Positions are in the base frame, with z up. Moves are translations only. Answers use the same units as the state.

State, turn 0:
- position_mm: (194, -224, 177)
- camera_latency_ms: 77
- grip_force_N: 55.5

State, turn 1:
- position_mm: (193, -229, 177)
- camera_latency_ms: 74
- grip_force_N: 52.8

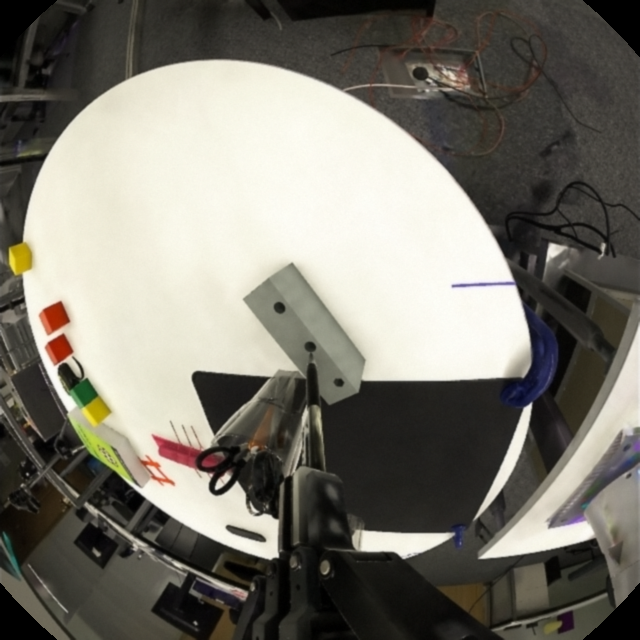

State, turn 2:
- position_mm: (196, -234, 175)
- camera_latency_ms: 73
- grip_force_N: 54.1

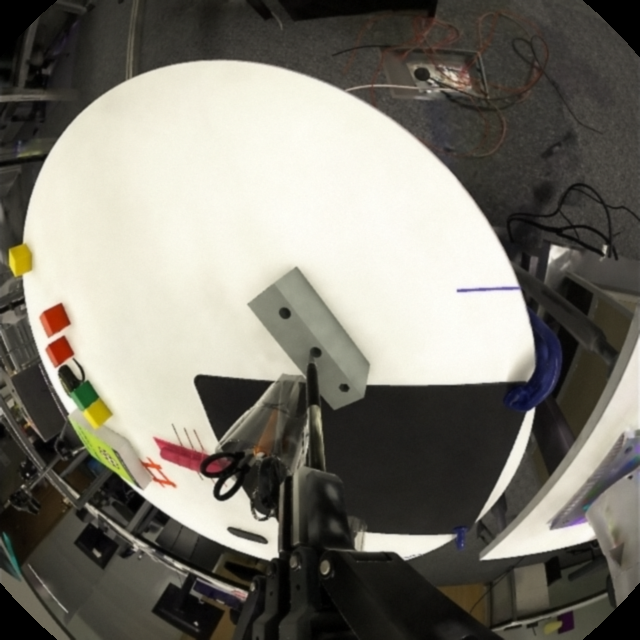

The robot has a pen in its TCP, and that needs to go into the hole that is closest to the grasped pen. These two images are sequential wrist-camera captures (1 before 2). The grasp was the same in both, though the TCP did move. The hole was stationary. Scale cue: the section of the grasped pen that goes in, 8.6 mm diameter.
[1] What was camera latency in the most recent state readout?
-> 73 ms
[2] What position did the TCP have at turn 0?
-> (194, -224, 177)
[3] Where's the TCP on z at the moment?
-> 175
